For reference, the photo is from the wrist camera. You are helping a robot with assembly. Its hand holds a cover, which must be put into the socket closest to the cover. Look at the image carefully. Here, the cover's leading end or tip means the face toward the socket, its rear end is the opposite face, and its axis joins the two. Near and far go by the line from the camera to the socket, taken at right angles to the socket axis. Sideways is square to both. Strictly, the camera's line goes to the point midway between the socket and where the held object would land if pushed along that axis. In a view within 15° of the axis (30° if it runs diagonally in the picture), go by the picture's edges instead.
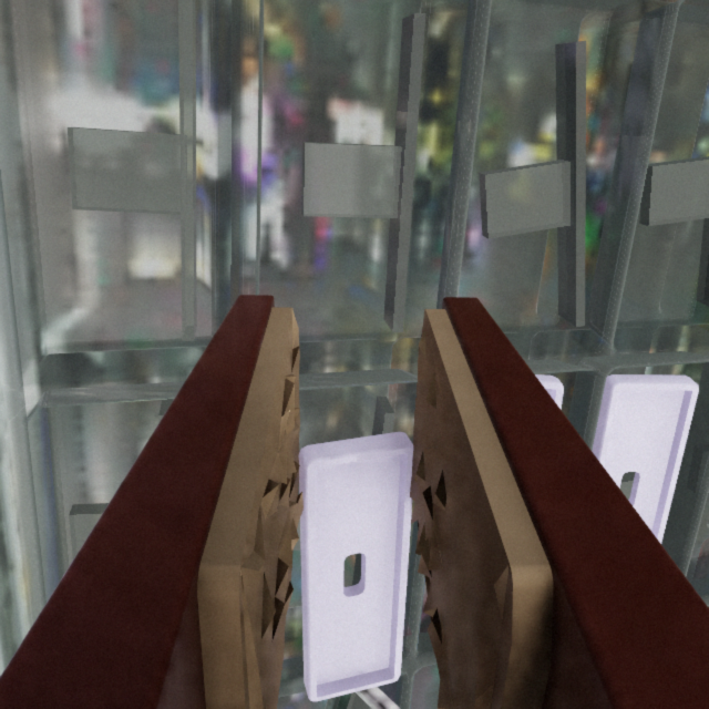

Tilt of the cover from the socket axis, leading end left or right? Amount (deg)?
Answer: right, 4°
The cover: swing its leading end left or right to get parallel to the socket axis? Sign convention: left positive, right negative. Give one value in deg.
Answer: 4
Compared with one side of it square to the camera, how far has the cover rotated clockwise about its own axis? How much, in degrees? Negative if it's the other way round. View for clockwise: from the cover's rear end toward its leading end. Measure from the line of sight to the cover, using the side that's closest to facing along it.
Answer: 17
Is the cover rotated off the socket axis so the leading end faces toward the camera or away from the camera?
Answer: toward
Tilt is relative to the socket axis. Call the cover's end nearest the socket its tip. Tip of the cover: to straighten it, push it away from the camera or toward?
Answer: Away
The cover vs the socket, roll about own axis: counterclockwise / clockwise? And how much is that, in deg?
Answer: counterclockwise, 4°
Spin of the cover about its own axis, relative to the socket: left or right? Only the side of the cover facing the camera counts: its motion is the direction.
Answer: left
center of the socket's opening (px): [340, 542]
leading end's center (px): [350, 565]
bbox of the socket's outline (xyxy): [252, 381, 435, 691]
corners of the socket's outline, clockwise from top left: [256, 393], [435, 381], [405, 659], [252, 691]
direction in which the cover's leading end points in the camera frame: [-0.28, -0.43, 0.86]
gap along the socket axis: 4.3 mm
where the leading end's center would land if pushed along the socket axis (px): [339, 544]
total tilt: 6°
